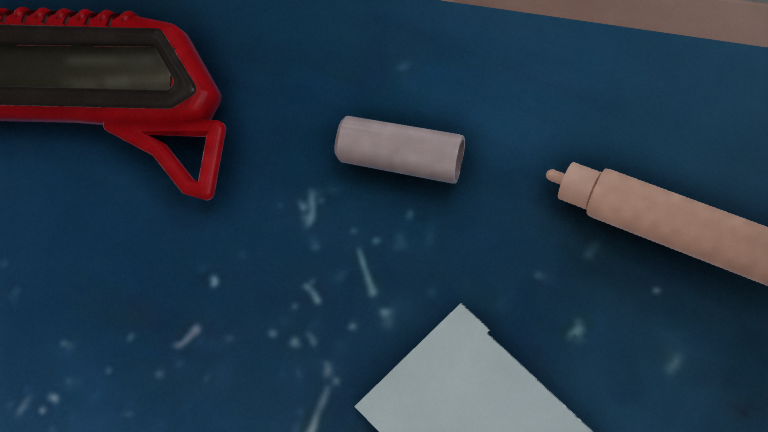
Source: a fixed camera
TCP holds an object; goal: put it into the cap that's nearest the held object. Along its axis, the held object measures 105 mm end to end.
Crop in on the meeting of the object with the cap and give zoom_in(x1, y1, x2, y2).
zoom_in(360, 50, 720, 410)
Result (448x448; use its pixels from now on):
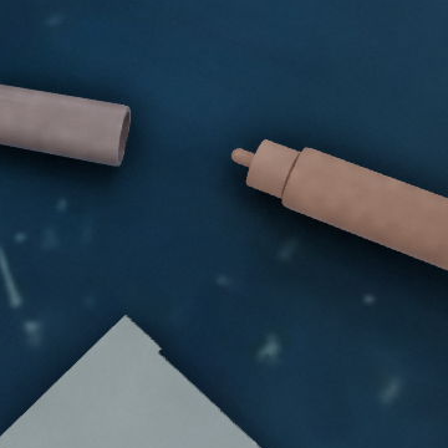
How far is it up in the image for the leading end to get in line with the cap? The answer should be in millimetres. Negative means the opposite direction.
-0.5
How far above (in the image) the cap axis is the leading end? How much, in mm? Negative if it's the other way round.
0.5
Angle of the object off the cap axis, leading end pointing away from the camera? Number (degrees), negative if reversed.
11.0
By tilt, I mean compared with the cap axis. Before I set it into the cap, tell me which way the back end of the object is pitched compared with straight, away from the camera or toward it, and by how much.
Toward the camera by 11.0°
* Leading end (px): (231, 153)
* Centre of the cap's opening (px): (123, 136)
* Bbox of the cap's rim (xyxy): [117, 110, 129, 161]
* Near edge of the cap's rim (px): (120, 135)
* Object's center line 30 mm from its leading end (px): (393, 214)
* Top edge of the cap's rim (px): (128, 110)
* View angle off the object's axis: 78.0°
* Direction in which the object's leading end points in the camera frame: [-0.85, -0.37, 0.37]
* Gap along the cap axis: 20.1 mm
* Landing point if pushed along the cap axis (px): (125, 134)
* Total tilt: 15.2°
